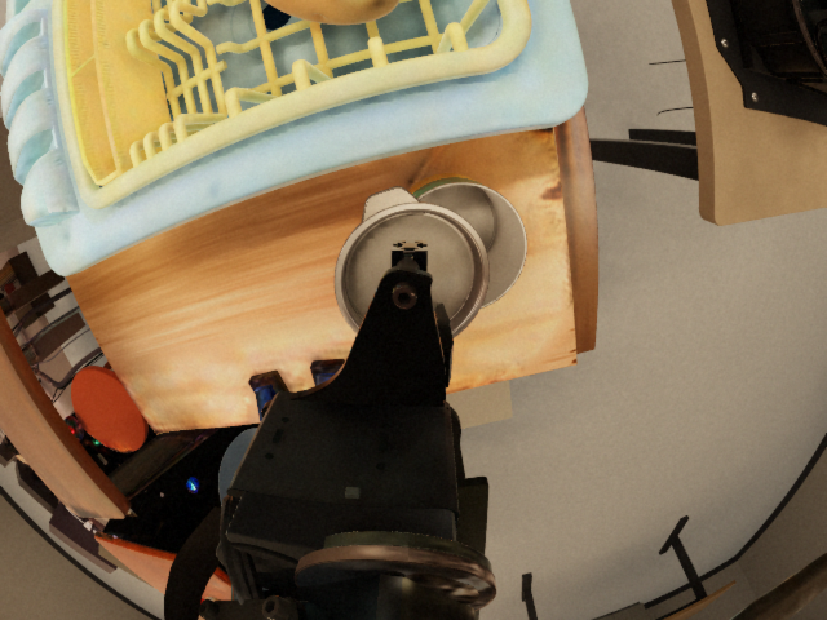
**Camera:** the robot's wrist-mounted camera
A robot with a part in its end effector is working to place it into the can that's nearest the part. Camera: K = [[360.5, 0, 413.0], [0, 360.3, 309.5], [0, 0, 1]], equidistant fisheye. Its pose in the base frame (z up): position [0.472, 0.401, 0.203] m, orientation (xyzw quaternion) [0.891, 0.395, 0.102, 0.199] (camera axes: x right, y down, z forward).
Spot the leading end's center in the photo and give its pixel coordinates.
(411,275)
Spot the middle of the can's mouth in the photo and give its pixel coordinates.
(461,251)
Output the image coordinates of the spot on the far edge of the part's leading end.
(427,331)
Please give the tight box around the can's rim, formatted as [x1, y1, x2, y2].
[394, 184, 524, 310]
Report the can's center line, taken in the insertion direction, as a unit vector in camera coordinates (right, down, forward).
[-0.02, -0.43, 0.90]
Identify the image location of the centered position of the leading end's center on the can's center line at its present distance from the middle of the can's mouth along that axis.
(466,259)
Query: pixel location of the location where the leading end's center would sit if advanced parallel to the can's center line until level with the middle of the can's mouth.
(410,266)
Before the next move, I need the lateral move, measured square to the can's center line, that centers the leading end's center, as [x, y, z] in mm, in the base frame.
[9.6, 21.1, 0.0]
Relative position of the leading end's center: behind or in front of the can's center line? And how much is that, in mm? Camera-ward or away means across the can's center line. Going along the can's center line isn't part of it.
behind, 1 mm
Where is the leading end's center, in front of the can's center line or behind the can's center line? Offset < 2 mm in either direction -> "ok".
ok
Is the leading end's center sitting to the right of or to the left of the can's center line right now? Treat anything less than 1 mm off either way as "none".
left
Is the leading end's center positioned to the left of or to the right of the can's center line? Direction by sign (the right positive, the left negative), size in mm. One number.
-23
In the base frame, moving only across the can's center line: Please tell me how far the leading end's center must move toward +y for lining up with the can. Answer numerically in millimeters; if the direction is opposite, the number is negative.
21
